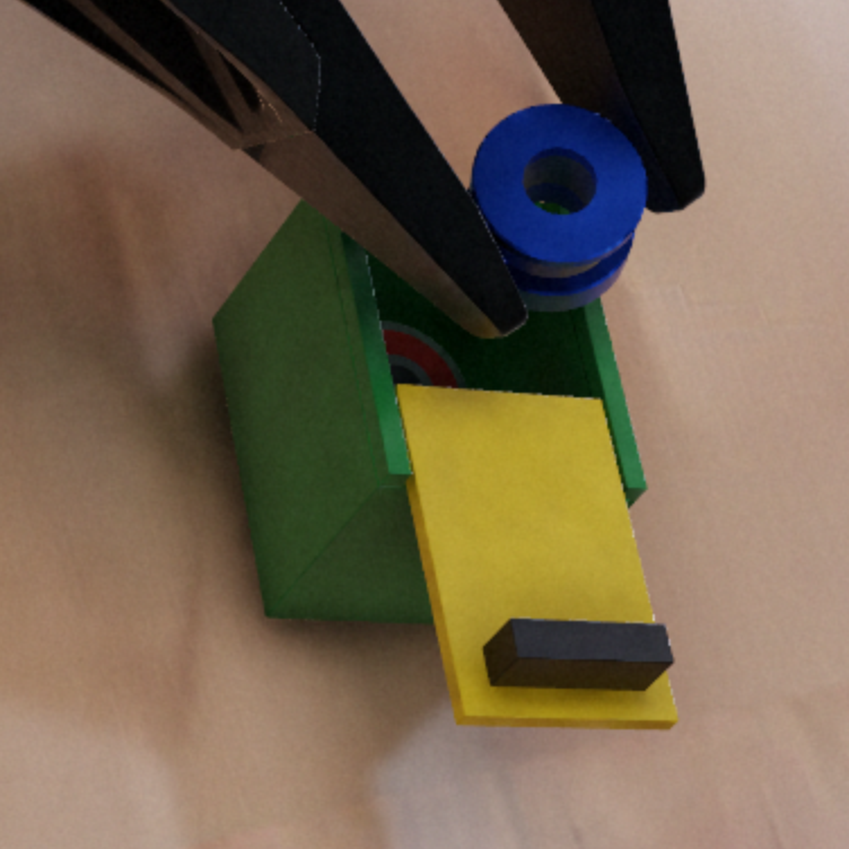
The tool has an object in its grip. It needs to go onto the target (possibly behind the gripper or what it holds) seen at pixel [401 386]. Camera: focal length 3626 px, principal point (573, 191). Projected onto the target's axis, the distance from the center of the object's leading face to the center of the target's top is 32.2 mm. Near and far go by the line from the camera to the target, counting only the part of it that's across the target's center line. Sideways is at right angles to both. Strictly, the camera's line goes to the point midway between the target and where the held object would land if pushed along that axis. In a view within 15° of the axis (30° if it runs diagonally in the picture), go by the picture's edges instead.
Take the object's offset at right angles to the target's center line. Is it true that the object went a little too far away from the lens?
Yes

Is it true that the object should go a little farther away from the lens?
No

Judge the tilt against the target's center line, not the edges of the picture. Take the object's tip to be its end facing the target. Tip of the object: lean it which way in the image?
Left

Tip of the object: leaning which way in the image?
Right

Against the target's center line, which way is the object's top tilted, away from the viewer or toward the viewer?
toward

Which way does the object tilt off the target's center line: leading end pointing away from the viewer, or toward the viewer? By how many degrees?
20° away
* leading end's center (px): (544, 234)
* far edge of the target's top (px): (438, 341)
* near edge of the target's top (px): (362, 432)
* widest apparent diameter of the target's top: 156 px
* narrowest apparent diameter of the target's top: 117 px
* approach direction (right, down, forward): [-0.46, 0.55, 0.70]
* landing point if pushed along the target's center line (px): (425, 376)
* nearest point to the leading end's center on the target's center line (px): (519, 243)
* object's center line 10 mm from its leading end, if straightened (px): (584, 187)
